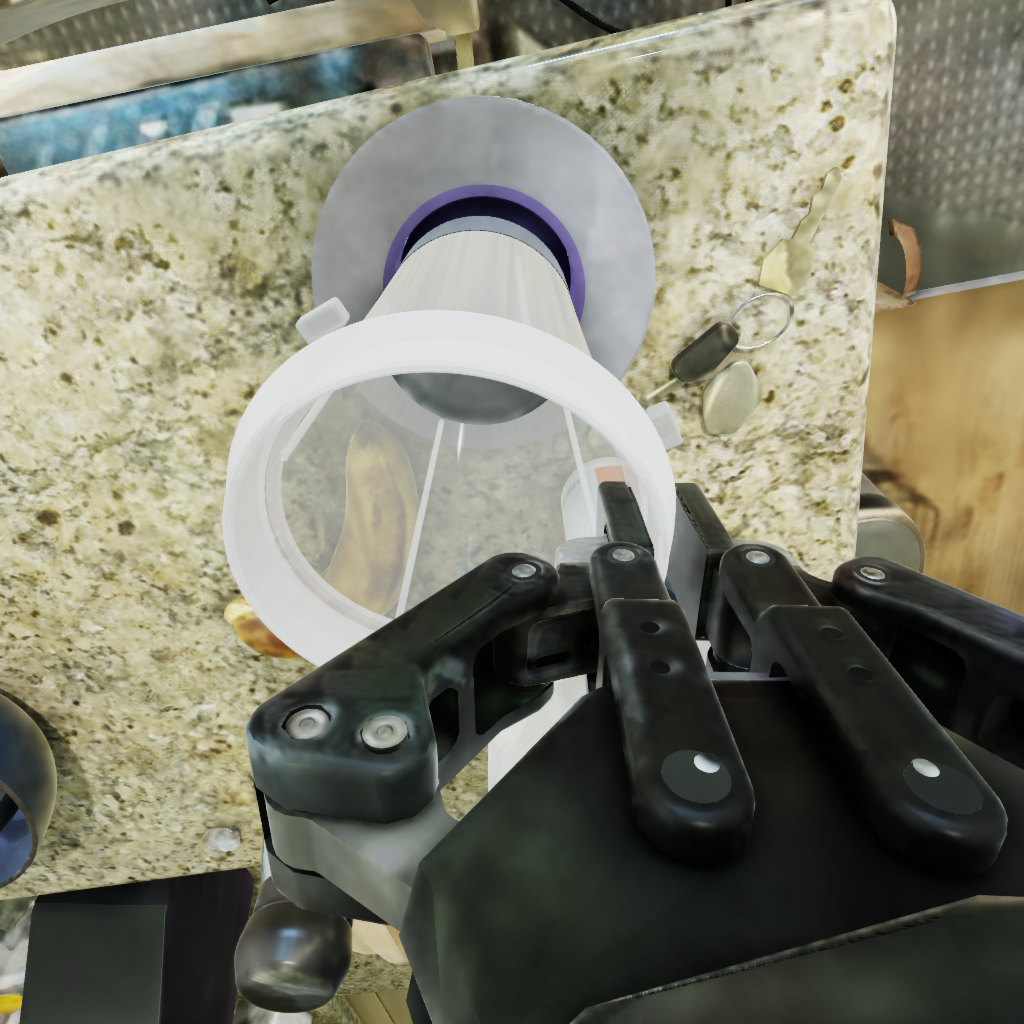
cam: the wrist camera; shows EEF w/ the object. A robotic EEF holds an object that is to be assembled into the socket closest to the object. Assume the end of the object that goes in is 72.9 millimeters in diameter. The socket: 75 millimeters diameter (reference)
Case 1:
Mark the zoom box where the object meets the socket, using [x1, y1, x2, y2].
[180, 60, 740, 620]
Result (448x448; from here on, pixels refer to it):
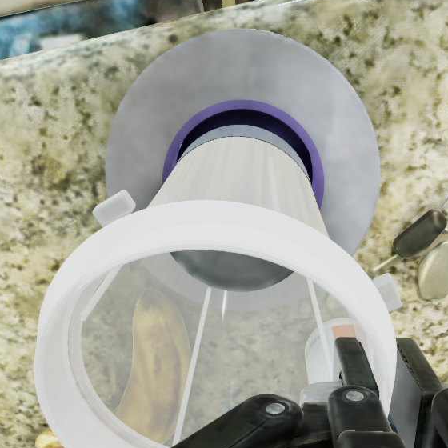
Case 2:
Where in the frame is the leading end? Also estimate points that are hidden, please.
(241, 197)
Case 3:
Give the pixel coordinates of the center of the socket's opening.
(243, 188)
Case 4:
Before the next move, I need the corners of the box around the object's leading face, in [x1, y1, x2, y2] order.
[172, 123, 310, 260]
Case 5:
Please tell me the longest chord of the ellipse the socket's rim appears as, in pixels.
149 px
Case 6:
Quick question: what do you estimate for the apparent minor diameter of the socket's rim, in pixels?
145 px
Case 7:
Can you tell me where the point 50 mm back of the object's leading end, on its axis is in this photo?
(236, 238)
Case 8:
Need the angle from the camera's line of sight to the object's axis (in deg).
20.5°
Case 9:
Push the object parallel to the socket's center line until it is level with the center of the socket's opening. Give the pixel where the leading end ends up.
(241, 194)
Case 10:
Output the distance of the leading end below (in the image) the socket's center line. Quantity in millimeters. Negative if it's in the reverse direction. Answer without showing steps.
+2.9
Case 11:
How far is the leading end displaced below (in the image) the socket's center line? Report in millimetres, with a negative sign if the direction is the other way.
+2.9
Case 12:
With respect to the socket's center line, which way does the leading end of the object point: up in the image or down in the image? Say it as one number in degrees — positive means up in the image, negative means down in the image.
+5.5
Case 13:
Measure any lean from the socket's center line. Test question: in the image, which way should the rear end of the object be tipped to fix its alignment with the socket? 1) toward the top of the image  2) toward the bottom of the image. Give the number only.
1
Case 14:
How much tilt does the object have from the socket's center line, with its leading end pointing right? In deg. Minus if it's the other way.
+1.3
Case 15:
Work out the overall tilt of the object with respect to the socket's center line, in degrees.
5.7°
